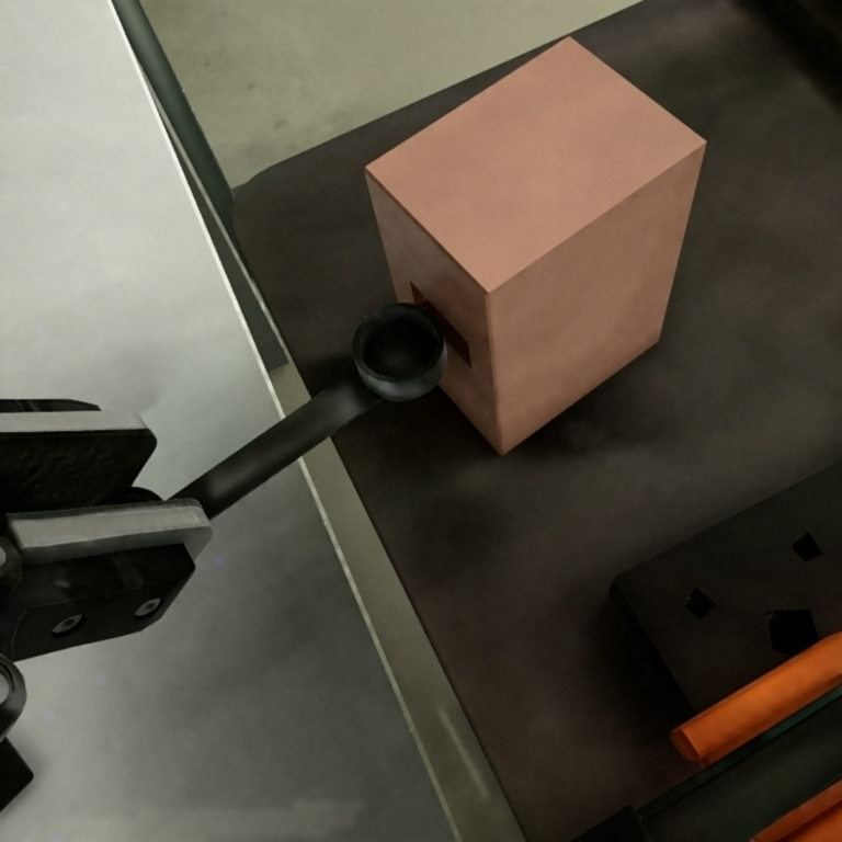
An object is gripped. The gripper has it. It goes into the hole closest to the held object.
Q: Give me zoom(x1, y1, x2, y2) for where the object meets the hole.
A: zoom(130, 180, 520, 570)
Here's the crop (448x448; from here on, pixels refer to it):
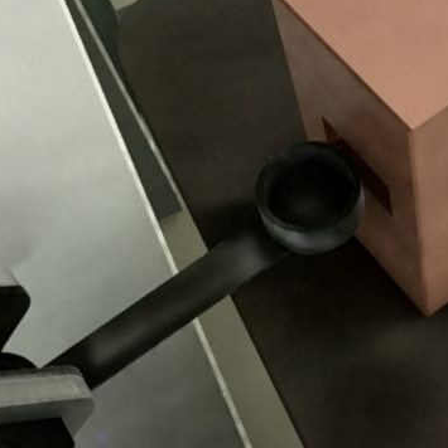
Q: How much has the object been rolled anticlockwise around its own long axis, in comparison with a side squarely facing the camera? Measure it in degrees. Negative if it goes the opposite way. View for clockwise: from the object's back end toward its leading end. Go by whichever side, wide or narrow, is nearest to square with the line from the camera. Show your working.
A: Across its leading end, its midline runs from (336, 149) to (369, 186)
Square to the camera, that would run from (336, 145) to (368, 190)
So it's rolled about 27° anticlockwise
So: +27
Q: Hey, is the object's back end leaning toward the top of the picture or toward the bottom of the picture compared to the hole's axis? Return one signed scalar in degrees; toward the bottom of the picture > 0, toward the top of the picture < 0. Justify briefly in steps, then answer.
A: Leading end at (352, 167)
50 mm back along its center line: (122, 330)
If it were straight, that would be at (120, 328)
The difference has a component of 3.6 px toward the bottom of the picture
At about 5.82 px/mm, that's 3.6 / 5.82 = 0.6 mm
Its back end leans asin(0.6 / 50) = 1° that way, so its leading end points toward the top of the picture
So: +1
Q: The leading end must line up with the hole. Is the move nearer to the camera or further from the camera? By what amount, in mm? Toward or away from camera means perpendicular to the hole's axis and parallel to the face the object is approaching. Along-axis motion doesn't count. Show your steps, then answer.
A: Leading end at (352, 167), hole at (357, 166)
Gap along the axis ≈ 1.3 mm
Pushed straight in, it lands at (358, 163)
Its miss has a component of 2.5 px nearer to the camera
Scale that way ≈ 1.4 px/mm
Offset = 2.5 / 1.4 = 1.8 mm
So: 1.8 mm further
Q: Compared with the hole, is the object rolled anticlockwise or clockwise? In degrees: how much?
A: 3° clockwise
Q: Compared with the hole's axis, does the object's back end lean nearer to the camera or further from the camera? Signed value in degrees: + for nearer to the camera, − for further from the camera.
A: 0
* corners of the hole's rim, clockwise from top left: (320, 114), (388, 187), (392, 217), (328, 146)
